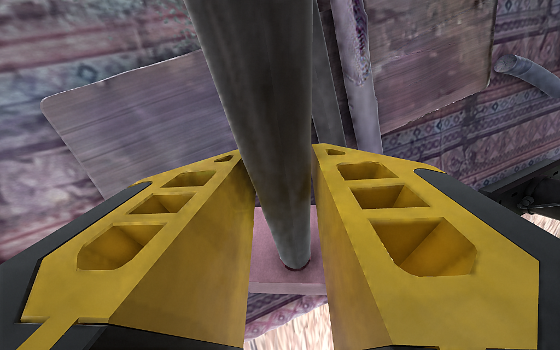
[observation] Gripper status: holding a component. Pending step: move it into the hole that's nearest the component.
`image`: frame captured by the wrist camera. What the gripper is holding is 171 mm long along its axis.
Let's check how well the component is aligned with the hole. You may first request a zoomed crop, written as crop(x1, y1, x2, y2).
crop(240, 190, 360, 310)
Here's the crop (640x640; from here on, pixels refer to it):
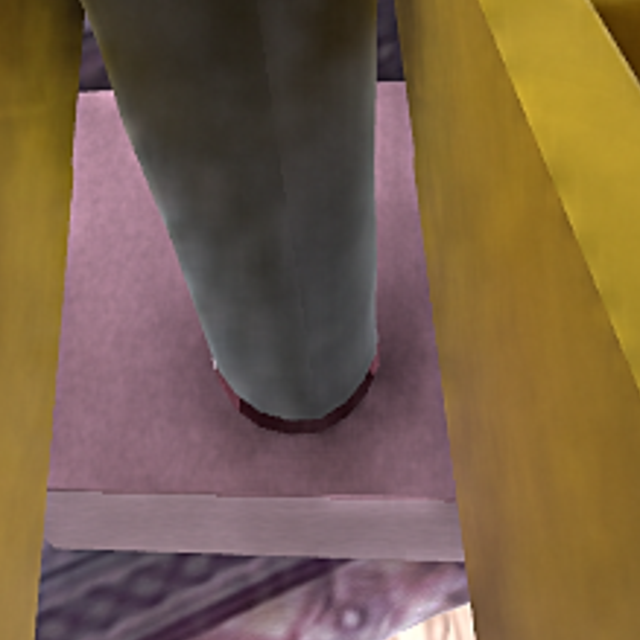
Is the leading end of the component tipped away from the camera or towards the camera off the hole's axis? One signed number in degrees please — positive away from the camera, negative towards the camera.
+3.4
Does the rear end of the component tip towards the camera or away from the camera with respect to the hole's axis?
towards
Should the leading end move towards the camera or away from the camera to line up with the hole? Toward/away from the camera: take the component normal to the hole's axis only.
away
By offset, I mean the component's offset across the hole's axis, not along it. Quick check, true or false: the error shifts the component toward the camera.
True
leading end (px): (293, 332)
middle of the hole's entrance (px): (294, 345)
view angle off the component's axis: 17.8 degrees
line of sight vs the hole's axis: 20.5 degrees
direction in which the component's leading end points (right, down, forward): [0.12, 0.63, 0.77]
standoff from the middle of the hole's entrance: 9.3 mm
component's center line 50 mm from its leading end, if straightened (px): (247, 141)
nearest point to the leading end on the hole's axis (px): (288, 320)
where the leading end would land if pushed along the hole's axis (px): (299, 357)
